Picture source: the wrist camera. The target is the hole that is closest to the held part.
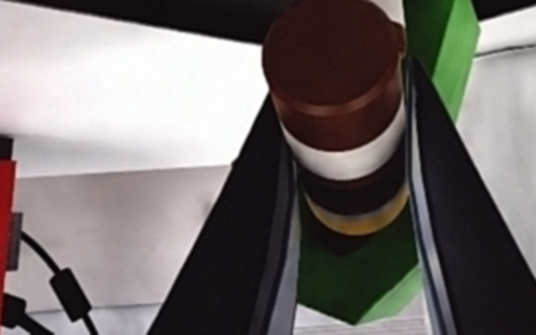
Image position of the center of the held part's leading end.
(357, 181)
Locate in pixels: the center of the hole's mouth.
(332, 199)
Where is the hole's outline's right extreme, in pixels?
(384, 198)
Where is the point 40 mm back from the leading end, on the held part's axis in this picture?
(331, 57)
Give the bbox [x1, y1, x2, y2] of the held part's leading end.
[305, 131, 410, 236]
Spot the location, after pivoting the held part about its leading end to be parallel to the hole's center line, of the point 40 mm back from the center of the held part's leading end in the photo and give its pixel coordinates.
(283, 148)
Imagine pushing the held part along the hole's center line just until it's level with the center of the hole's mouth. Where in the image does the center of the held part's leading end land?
(384, 194)
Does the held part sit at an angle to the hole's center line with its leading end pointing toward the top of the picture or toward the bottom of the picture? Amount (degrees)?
Down, 15 deg
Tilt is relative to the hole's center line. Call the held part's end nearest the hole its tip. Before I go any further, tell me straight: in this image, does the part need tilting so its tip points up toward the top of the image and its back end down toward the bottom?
Yes
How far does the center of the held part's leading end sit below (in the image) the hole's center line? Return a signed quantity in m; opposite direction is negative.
-0.0007
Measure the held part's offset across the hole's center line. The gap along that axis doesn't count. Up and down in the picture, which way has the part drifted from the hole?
Up
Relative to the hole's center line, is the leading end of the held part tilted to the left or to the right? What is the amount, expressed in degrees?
Left, 7 deg
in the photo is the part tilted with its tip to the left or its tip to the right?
left
